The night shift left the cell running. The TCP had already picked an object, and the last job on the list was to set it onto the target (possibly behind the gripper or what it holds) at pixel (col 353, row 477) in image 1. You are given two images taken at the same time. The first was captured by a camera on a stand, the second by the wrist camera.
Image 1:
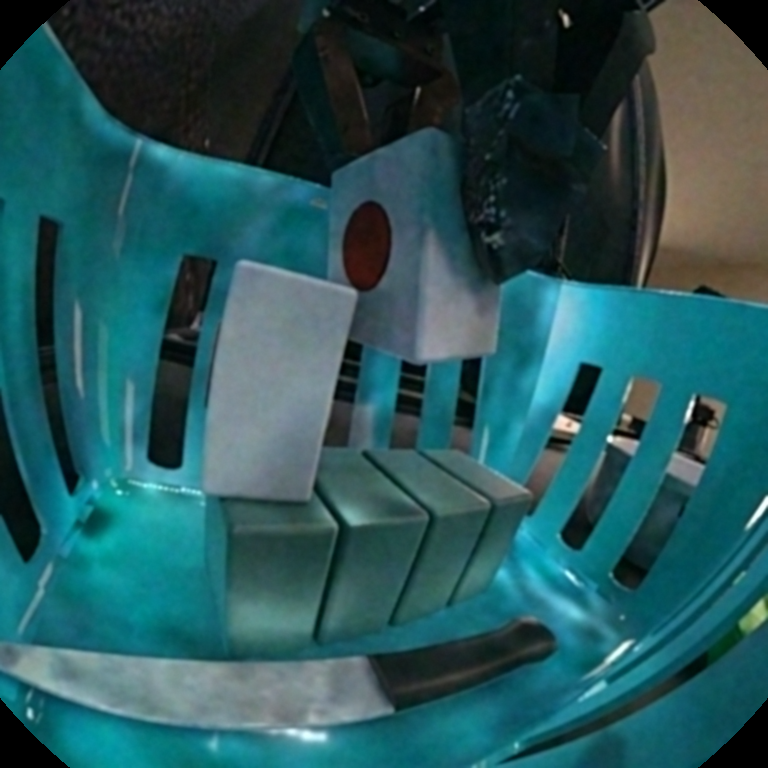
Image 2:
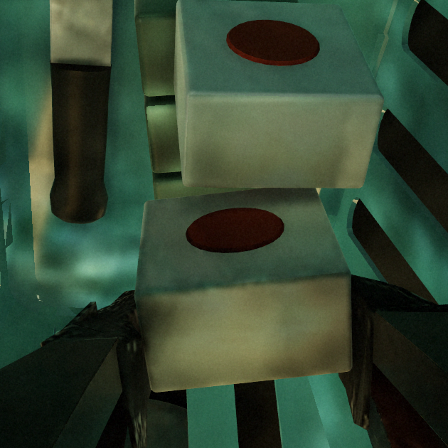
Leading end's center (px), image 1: (402, 341)
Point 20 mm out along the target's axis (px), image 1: (374, 394)
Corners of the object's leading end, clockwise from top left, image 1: (325, 331), (394, 327), (496, 356), (417, 367)
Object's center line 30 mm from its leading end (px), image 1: (409, 202)
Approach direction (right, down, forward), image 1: [-0.25, 0.96, 0.15]
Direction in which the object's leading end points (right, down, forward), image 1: [-0.04, 0.95, 0.31]
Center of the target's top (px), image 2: (222, 136)
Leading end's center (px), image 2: (233, 234)
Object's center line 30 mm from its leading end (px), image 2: (243, 307)
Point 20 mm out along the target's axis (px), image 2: (231, 186)
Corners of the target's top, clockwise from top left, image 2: (143, 105), (299, 94), (295, 165), (151, 176)
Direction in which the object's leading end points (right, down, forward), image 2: [-0.06, -0.47, 0.88]
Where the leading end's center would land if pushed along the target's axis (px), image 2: (220, 148)
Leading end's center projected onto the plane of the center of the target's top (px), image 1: (366, 478)

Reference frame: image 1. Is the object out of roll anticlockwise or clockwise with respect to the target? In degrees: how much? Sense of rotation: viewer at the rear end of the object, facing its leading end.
Anticlockwise, 3 degrees

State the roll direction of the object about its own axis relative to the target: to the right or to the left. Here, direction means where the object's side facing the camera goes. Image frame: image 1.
Right

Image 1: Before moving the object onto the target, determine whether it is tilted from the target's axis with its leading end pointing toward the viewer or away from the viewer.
Away

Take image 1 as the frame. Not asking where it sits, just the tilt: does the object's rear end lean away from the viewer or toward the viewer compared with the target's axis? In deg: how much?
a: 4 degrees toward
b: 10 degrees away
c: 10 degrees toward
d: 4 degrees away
c

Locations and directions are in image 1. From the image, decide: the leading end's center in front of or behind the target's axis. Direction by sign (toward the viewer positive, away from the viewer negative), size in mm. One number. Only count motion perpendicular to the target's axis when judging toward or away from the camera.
-1

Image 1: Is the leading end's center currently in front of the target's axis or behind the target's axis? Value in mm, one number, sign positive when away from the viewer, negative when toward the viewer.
+1

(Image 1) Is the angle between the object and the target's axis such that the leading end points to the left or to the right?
Right

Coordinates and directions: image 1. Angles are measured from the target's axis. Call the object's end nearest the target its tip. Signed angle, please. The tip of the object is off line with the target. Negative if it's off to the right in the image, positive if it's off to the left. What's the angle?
-11°

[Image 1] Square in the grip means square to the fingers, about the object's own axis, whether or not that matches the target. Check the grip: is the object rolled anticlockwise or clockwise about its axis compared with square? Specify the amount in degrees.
Anticlockwise, 2 degrees
